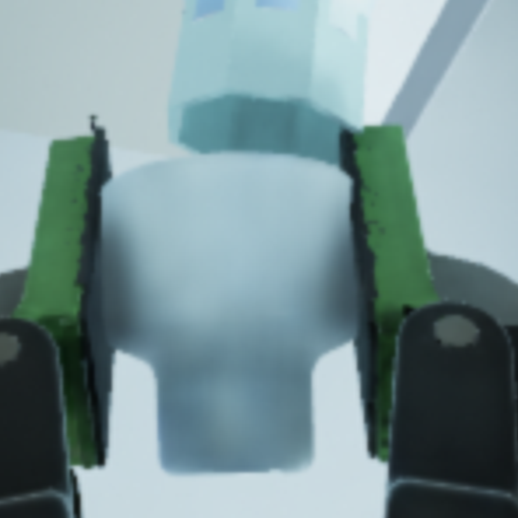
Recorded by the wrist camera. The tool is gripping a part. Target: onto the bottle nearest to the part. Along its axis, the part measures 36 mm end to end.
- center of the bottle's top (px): (262, 137)
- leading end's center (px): (227, 185)
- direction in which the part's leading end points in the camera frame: [-0.03, -0.91, 0.42]
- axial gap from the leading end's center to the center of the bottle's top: 9 mm
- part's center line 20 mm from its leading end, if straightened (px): (208, 331)
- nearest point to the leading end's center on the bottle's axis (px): (255, 197)
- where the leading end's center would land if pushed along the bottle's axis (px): (235, 123)

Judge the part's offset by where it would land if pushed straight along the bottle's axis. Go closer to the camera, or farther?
Farther.

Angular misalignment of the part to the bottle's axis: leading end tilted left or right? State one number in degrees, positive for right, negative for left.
-9

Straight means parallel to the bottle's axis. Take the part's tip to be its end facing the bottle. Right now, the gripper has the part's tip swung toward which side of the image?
Left

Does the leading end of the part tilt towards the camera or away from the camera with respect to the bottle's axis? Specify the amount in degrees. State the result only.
8 degrees towards

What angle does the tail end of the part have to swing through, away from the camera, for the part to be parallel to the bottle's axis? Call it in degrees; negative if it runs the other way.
-8

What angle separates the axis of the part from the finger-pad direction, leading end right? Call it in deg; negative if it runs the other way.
0
